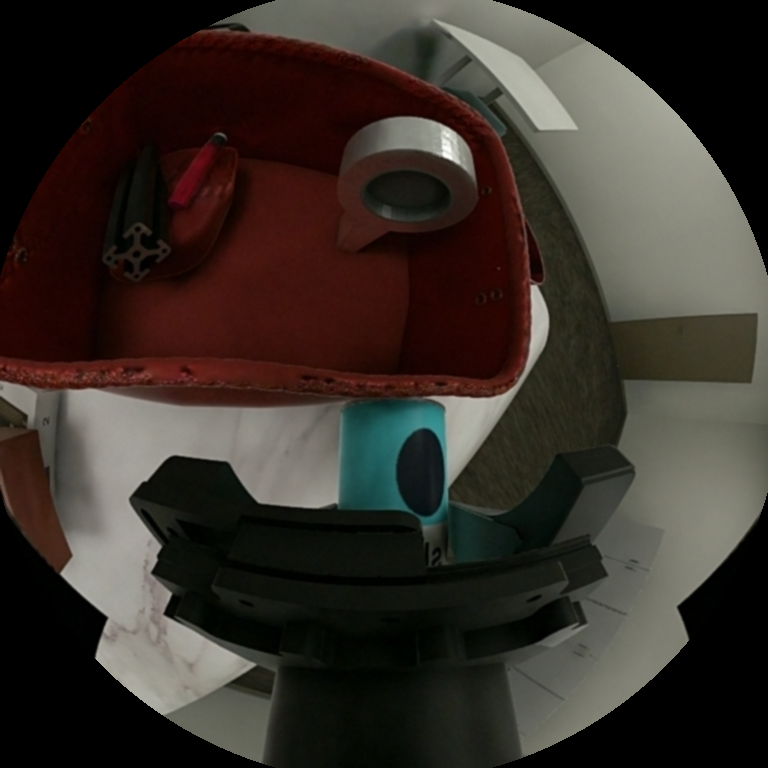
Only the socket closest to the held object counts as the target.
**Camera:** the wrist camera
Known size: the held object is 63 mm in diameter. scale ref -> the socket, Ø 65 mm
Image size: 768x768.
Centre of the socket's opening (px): (407, 198)
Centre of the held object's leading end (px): (393, 411)
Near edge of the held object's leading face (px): (391, 395)
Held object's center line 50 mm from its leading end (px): (393, 495)
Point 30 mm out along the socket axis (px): (406, 230)
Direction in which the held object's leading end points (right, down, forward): [0.01, -0.94, 0.35]
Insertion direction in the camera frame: [0.05, -1.00, 0.00]
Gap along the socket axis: 154.8 mm
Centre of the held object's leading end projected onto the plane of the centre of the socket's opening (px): (402, 192)
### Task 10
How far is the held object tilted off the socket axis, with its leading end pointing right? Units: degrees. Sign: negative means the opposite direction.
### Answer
-3
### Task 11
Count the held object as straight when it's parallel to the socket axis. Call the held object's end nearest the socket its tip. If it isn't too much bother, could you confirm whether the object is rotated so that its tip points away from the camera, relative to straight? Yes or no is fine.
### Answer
Yes
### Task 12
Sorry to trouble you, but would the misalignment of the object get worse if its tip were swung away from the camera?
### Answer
Yes
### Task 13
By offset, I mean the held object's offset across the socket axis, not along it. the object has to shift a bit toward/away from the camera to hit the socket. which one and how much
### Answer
away, 7.4 mm
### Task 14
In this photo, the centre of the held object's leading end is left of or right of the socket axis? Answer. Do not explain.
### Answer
Left
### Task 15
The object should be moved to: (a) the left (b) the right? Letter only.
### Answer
b
